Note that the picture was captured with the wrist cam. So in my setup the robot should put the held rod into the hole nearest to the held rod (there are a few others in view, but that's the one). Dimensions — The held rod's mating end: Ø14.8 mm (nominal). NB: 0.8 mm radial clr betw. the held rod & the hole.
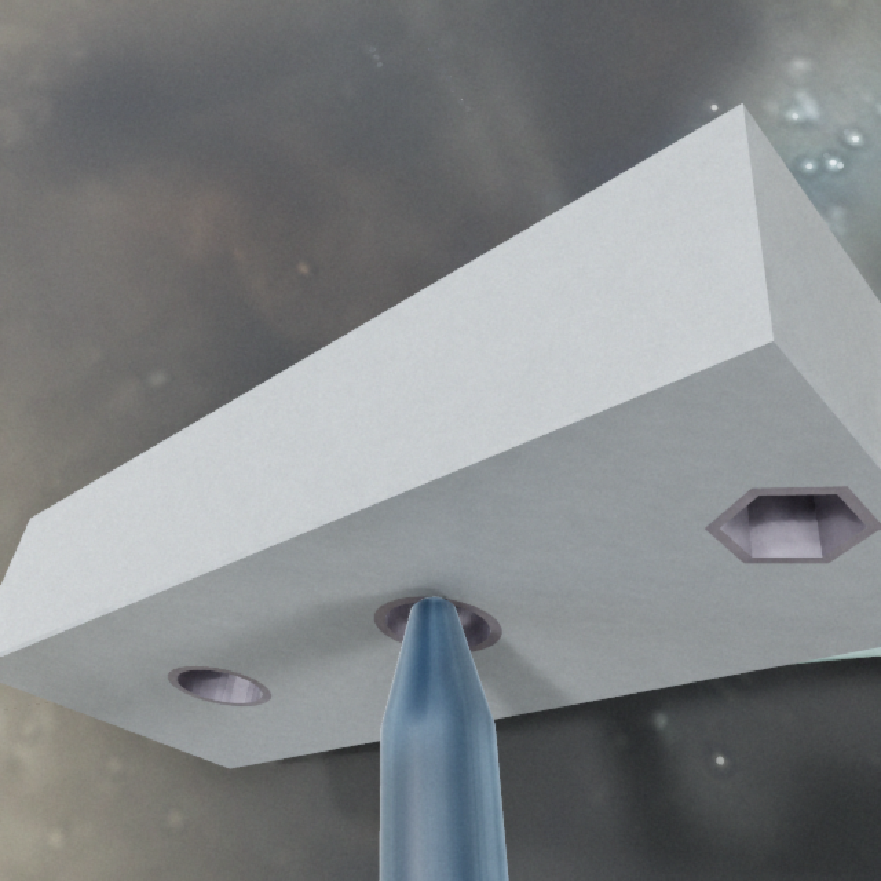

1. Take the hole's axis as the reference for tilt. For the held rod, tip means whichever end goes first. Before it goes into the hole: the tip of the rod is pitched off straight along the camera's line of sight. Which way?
Away from the lens
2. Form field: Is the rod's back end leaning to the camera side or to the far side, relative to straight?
The back end leans 9° to the camera side.
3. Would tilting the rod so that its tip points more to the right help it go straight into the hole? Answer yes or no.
yes
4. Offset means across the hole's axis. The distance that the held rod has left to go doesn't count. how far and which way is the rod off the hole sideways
1 mm left
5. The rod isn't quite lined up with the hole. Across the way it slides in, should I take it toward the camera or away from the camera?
away
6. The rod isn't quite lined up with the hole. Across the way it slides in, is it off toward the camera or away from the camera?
toward
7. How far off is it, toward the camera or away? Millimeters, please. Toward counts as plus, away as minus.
+11 mm
